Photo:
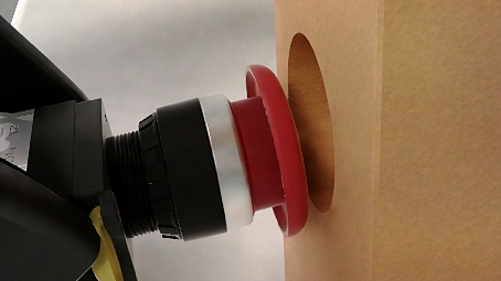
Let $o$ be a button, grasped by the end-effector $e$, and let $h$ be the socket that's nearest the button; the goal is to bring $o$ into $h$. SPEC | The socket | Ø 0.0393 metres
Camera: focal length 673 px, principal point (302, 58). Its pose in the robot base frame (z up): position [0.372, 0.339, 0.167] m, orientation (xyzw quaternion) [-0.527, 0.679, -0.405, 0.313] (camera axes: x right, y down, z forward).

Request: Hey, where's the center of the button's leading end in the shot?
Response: (291, 144)
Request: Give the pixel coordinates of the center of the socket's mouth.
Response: (308, 122)
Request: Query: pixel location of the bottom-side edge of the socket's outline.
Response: (321, 213)
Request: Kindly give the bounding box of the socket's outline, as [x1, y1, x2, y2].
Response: [287, 33, 334, 212]
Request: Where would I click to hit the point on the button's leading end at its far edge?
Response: (280, 144)
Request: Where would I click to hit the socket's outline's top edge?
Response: (295, 33)
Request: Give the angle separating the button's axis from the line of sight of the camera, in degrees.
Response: 82 degrees
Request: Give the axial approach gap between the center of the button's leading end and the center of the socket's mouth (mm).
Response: 4 mm
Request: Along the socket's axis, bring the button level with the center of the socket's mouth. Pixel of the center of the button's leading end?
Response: (308, 141)
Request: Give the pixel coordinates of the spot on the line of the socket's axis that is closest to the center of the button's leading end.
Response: (290, 124)
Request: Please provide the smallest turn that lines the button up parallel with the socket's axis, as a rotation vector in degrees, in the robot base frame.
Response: [5, 0, -1]
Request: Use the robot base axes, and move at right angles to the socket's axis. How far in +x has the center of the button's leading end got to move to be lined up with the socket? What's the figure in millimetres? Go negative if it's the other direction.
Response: 0
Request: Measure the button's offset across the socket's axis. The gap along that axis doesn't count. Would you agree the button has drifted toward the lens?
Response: No
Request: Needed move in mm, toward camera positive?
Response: 3 mm
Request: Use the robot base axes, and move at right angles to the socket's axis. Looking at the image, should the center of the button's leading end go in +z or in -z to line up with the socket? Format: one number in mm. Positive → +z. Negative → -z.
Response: 5
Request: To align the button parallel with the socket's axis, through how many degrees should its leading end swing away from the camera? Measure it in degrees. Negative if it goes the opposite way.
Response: 2
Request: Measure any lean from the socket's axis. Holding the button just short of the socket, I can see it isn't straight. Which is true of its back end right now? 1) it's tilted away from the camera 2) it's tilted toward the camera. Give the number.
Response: 1
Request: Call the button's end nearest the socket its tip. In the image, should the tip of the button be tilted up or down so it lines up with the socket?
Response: down
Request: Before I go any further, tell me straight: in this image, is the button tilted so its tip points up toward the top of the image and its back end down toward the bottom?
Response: Yes
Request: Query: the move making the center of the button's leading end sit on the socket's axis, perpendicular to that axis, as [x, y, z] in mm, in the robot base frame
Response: [0.0, 0.0, 5.2]
